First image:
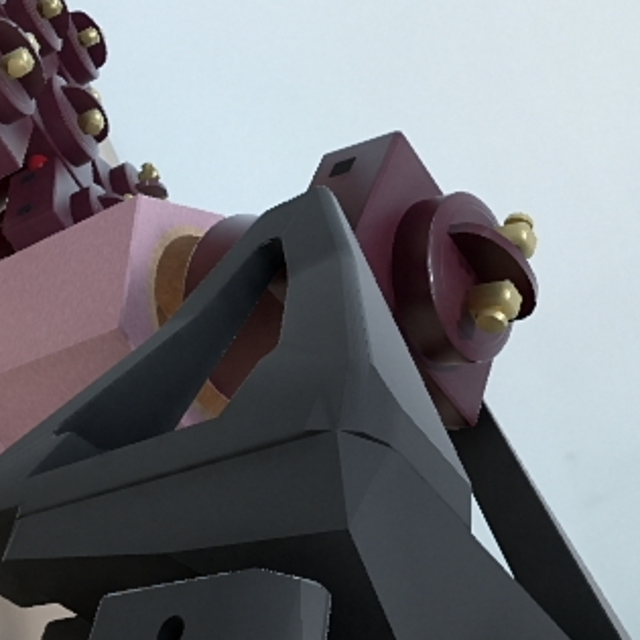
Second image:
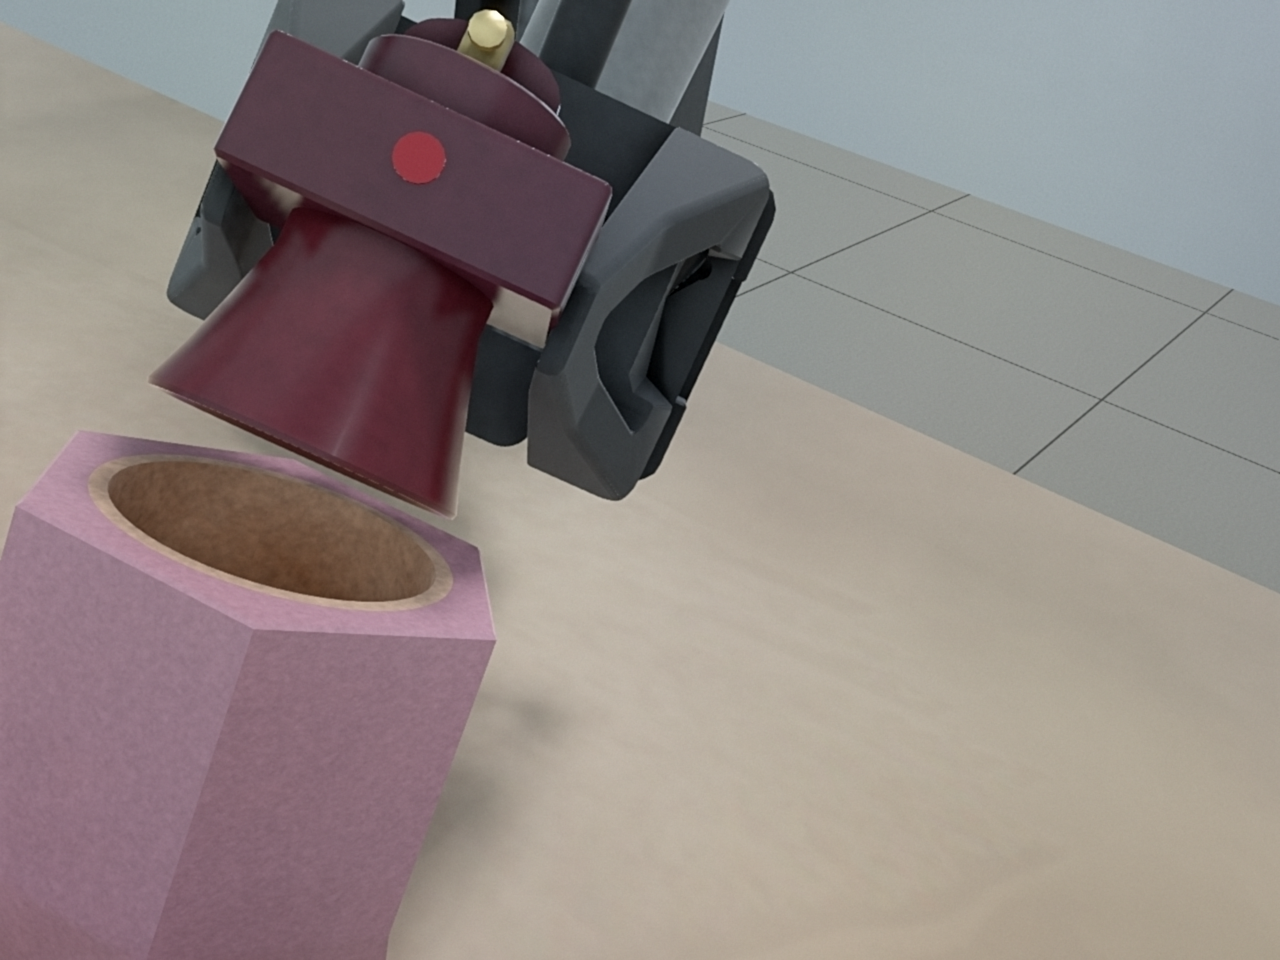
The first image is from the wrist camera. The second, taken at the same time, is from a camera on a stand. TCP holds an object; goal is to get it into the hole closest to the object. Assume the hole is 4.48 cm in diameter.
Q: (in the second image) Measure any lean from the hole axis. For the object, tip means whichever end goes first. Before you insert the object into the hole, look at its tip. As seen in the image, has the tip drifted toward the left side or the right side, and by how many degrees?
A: The left side, 7.1 degrees
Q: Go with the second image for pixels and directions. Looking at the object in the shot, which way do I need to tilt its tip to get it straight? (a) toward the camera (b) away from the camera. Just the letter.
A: b
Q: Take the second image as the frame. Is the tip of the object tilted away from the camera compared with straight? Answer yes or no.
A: no
